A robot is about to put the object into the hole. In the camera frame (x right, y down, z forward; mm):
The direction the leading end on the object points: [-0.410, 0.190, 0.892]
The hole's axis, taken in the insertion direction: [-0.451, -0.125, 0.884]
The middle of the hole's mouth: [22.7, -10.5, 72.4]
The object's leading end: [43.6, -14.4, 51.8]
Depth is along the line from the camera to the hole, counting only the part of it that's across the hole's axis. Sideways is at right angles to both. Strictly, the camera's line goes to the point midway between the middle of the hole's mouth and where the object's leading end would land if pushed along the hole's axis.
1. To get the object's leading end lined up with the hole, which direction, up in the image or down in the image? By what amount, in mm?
6.1 mm down

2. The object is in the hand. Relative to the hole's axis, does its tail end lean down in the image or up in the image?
up

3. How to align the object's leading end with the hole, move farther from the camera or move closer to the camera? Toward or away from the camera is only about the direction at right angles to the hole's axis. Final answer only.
closer
